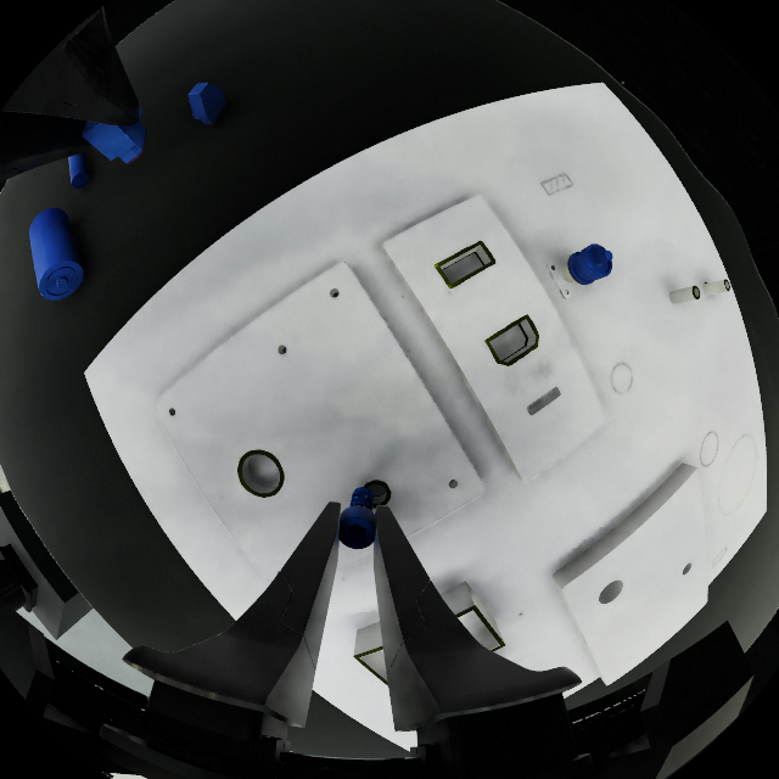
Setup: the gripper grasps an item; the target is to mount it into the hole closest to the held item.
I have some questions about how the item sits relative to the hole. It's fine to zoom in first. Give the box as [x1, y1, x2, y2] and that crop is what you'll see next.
[310, 450, 440, 580]
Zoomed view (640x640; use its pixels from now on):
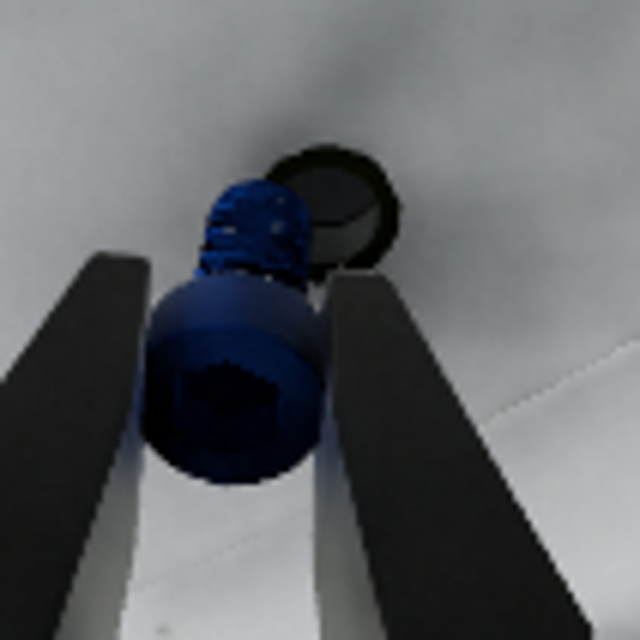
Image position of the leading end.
[260, 222]
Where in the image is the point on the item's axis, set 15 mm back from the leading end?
[245, 312]
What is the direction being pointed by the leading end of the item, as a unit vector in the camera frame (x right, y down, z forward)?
[0.00, -0.13, 0.99]
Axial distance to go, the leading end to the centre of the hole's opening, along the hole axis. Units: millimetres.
4.5 mm
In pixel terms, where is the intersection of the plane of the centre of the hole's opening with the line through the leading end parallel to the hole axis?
[264, 202]
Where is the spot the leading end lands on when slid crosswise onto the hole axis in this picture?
[323, 237]
